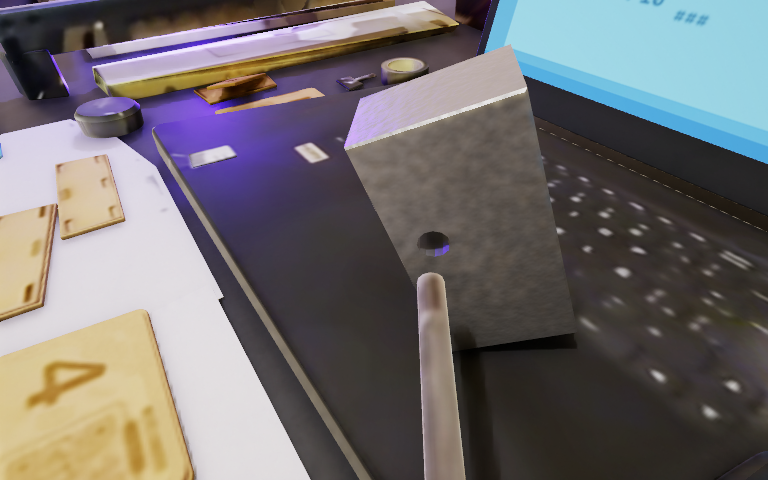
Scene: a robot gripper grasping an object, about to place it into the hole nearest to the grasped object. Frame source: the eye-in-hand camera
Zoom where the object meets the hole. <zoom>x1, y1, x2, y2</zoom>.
<zoom>340, 140, 540, 340</zoom>
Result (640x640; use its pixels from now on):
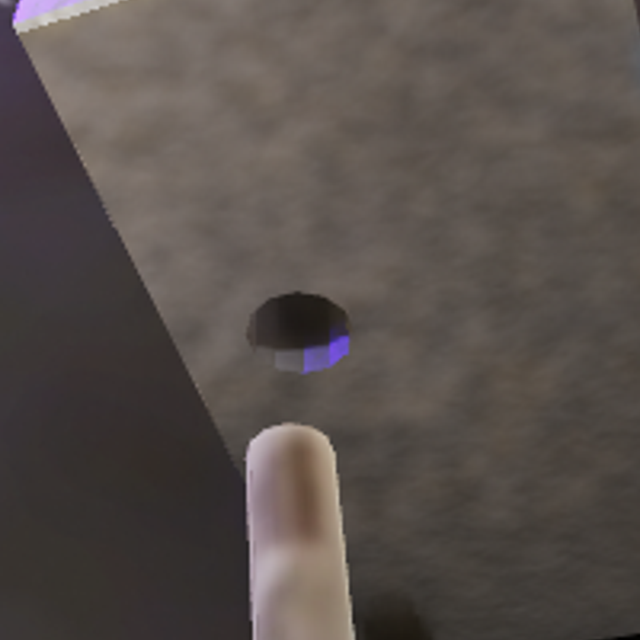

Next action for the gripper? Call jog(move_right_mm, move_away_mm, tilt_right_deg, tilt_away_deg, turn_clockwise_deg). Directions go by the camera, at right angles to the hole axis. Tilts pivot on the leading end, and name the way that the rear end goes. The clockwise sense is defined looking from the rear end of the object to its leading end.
jog(0.7, 0.0, -4, 0, 0)

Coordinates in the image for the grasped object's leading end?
(289, 454)

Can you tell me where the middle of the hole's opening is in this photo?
(299, 333)

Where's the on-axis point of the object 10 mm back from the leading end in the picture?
(295, 538)

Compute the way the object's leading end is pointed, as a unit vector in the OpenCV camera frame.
[0.03, -0.64, 0.76]

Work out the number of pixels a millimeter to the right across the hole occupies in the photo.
10.1

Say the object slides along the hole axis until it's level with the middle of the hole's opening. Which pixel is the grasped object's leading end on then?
(292, 333)

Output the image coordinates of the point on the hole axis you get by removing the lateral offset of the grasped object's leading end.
(297, 455)
